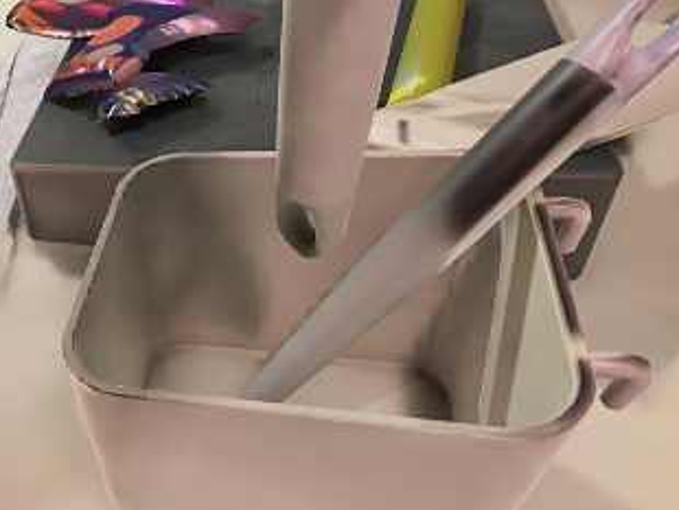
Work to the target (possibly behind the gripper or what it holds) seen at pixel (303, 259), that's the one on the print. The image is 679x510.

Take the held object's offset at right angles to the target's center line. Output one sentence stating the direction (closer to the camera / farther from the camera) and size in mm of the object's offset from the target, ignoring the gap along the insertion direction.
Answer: The object is 1.1 mm farther from the camera.

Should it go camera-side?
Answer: Yes.

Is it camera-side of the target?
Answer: No.

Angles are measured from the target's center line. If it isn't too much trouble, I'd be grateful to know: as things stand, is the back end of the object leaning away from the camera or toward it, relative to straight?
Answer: Toward

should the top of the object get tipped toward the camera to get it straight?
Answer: no

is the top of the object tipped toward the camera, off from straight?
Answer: yes
